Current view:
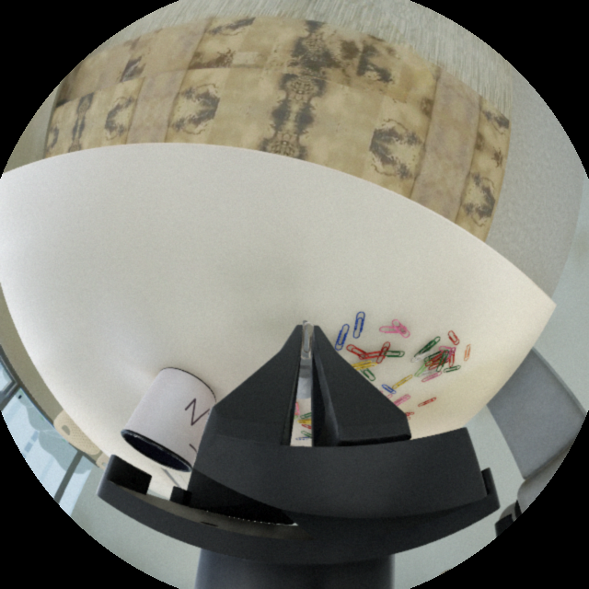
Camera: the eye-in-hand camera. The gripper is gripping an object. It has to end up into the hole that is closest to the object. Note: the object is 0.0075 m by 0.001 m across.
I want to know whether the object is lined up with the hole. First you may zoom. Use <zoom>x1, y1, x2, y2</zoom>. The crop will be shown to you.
<zoom>260, 300, 360, 400</zoom>
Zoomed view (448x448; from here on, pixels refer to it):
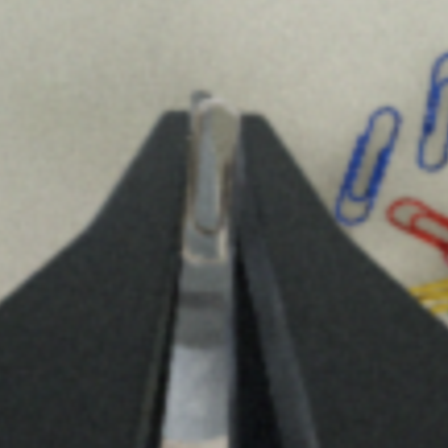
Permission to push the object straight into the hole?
No. Turn the object 16 degrees anticlockwise, as seen from its rear end. Then push it straight in.
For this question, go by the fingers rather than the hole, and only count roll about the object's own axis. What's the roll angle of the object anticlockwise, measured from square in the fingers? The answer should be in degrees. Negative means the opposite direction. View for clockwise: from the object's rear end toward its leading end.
-16
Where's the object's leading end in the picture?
(202, 265)
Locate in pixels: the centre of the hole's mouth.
(198, 300)
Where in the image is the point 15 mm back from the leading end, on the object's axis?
(209, 179)
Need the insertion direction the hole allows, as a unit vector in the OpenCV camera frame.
[-0.02, 0.90, 0.44]
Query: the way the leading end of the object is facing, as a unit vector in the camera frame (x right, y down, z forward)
[-0.03, 0.89, 0.45]
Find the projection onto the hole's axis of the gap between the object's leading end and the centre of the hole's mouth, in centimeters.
0.75
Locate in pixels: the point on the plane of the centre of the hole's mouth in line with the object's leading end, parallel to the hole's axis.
(199, 304)
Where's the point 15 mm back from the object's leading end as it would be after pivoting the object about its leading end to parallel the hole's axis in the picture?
(208, 178)
